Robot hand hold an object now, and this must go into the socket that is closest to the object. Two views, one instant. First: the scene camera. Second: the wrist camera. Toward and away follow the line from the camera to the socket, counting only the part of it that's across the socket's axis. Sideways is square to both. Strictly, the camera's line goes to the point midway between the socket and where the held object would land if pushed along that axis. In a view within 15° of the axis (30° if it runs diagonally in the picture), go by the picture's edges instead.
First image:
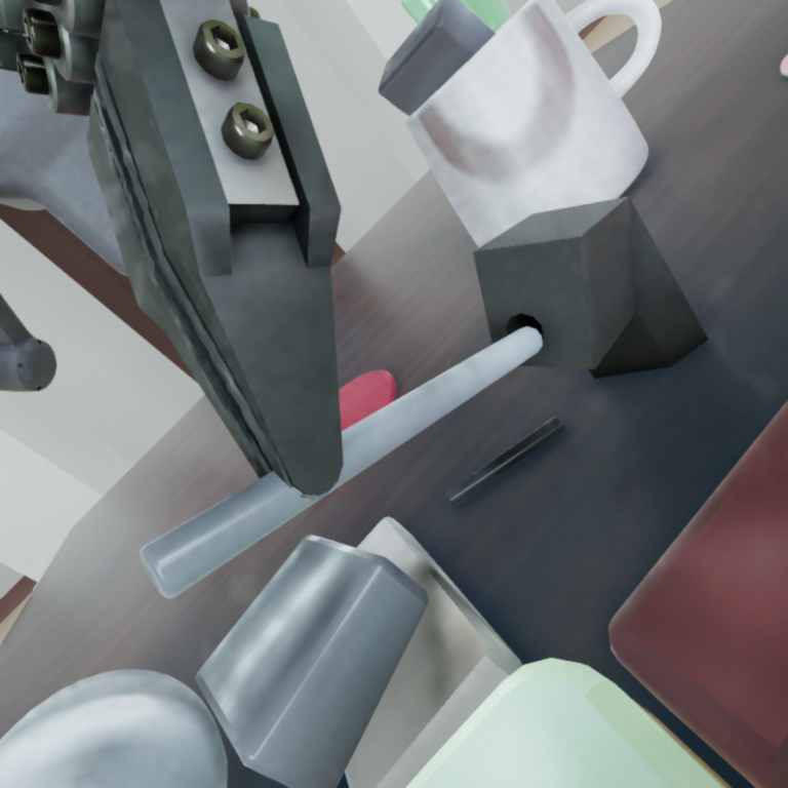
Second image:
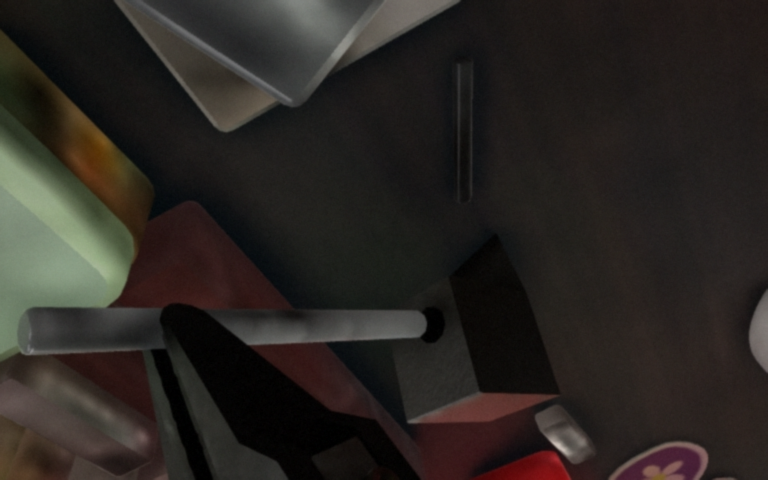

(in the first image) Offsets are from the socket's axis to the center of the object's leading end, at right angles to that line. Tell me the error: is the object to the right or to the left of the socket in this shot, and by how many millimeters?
To the right, 2 millimeters
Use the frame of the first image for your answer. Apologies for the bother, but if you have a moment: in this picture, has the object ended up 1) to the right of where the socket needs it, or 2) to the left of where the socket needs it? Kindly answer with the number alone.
1
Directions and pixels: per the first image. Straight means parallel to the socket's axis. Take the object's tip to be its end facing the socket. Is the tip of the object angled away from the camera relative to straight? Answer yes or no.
yes
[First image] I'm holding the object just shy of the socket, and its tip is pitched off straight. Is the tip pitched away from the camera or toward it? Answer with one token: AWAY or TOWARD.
AWAY
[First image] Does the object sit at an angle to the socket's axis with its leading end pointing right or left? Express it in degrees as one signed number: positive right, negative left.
8
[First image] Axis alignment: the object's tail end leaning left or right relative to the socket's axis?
left
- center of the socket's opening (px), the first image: (524, 332)
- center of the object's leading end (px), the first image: (530, 339)
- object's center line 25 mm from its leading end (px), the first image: (465, 379)
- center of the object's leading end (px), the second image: (417, 324)
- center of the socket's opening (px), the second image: (430, 324)
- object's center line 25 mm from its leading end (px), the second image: (342, 325)
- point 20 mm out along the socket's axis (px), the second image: (368, 316)
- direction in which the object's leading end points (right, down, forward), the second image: [0.67, 0.10, 0.74]
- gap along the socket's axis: 2 mm
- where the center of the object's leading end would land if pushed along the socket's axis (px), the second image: (423, 324)
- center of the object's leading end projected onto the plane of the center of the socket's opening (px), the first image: (534, 335)
